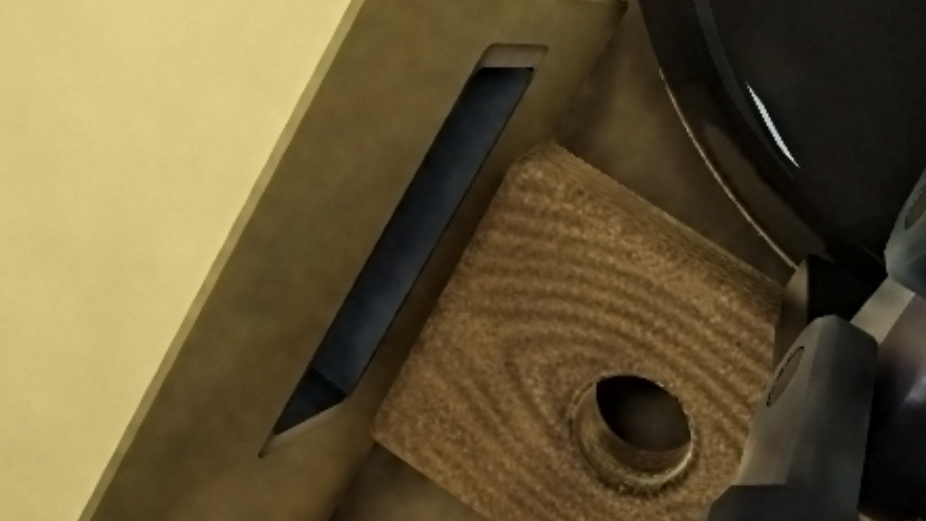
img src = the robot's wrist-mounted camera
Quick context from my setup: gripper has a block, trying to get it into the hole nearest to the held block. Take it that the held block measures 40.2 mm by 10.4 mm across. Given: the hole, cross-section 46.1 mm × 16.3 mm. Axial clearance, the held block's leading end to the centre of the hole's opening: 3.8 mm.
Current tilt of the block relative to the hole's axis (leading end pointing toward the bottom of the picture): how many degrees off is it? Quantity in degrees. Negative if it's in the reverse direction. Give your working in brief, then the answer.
Leading end at (452, 287)
30 mm back along its center line: (673, 432)
If it were straight, that would be at (667, 443)
The difference has a component of 12.5 px toward the top of the picture
At about 9.13 px/mm, that's 12.5 / 9.13 = 1.4 mm
Its tail end leans asin(1.4 / 30) = 3° that way, so its leading end points toward the bottom of the picture
Answer: 3
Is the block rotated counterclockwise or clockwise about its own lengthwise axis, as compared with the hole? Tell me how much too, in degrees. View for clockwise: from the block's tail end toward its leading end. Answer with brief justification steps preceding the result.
Across its leading end, its midline runs from (381, 417) to (530, 143)
Matched to the hole, that would run from (374, 424) to (536, 141)
So it's rolled about 6° counterclockwise
Answer: counterclockwise, 6°
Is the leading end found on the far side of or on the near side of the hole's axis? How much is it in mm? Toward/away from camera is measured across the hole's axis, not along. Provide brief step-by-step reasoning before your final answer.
Leading end at (452, 287), hole at (406, 249)
Gap along the axis ≈ 3.8 mm
Pushed straight in, it lands at (427, 268)
Its miss has a component of 28.7 px to the far side
Scale that way ≈ 2.56 px/mm
Offset = 28.7 / 2.56 = 11.2 mm
Answer: far side, 11.2 mm
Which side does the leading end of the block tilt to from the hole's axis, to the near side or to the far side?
near side
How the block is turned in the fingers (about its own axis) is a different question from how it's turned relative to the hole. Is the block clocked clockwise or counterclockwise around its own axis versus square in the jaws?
counterclockwise
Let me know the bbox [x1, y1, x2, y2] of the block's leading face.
[362, 134, 544, 435]
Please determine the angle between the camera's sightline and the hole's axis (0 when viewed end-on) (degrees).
73°
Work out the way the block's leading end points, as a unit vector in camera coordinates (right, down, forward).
[-0.84, -0.52, 0.17]
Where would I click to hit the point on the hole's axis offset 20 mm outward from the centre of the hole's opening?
(555, 357)
